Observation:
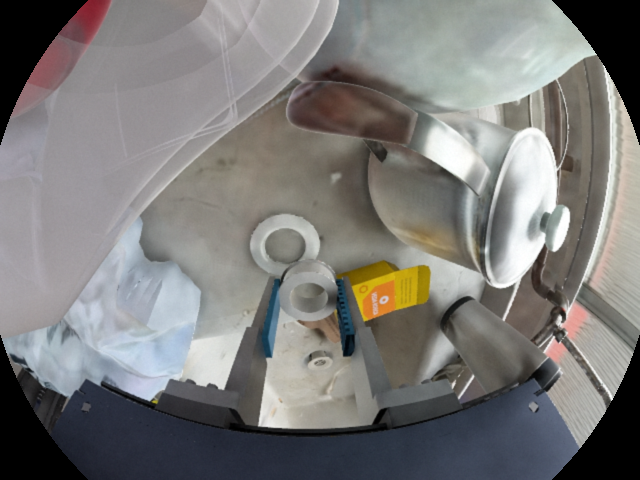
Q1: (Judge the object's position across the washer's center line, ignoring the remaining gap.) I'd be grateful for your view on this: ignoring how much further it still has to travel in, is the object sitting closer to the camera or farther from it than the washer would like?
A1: farther
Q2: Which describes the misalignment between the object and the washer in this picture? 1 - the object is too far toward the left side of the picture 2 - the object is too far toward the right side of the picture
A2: 2
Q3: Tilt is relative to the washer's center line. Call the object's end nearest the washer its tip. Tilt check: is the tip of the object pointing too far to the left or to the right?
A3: right
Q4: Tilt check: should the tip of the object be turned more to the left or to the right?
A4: left
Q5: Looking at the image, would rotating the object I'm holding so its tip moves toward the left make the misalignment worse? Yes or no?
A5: No
